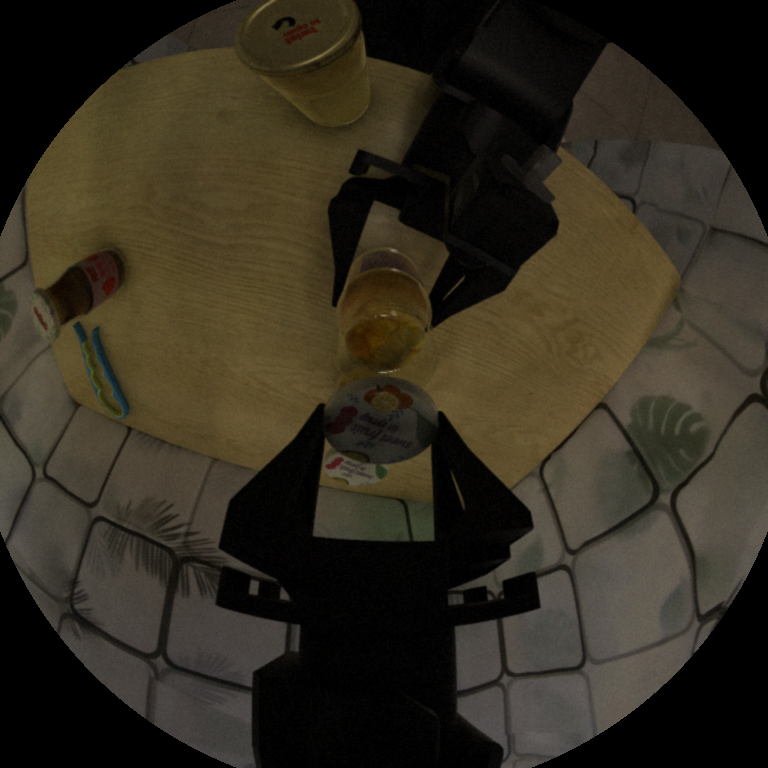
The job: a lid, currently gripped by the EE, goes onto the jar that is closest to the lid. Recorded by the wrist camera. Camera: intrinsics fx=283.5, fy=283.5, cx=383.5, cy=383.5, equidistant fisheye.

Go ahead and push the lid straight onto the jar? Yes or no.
No. Move the lid 3.1 mm right and 26.9 mm toward the camera. Then guide it straight on.
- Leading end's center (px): [380, 420]
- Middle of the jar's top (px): [385, 362]
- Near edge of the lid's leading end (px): [379, 375]
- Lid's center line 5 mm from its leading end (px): [380, 427]
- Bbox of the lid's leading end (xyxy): [323, 375, 437, 454]
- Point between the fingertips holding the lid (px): [380, 414]
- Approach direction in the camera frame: [-0.02, -0.64, 0.77]
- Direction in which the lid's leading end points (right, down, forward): [-0.01, -0.64, 0.77]
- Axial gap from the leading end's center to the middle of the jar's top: 13.9 mm
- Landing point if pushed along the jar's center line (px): [380, 402]
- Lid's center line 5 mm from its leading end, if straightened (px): [380, 427]
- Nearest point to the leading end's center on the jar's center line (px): [386, 379]
